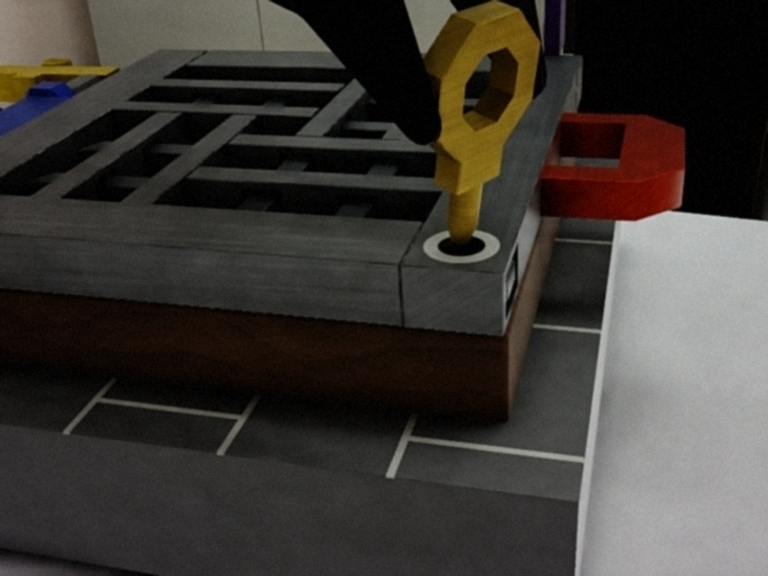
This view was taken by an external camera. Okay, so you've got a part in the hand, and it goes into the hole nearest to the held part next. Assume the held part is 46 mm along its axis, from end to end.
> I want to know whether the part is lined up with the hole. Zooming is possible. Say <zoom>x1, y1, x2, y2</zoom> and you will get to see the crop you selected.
<zoom>340, 80, 550, 290</zoom>
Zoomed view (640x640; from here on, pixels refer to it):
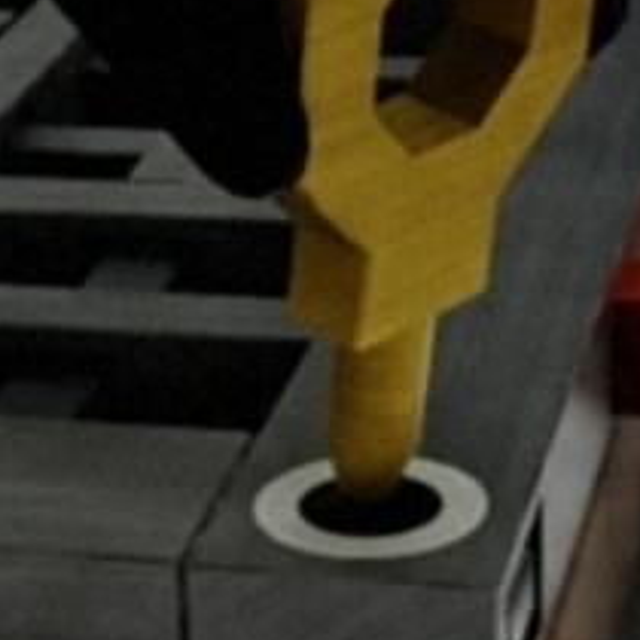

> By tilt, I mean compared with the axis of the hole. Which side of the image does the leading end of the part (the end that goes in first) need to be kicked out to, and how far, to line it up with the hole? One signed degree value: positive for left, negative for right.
-6°

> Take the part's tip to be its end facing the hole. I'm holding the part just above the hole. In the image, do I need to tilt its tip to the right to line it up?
Yes

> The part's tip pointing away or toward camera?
away

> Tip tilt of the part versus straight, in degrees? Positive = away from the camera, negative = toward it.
+7°

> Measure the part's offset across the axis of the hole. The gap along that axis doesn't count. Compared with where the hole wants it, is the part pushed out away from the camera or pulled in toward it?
Pulled in

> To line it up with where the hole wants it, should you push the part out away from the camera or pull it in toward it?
Push out

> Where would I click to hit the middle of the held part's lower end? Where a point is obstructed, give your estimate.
[365, 488]

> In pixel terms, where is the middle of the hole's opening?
[370, 504]

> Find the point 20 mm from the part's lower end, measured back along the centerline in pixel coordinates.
[397, 209]

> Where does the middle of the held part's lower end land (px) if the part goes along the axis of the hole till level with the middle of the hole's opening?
[366, 511]
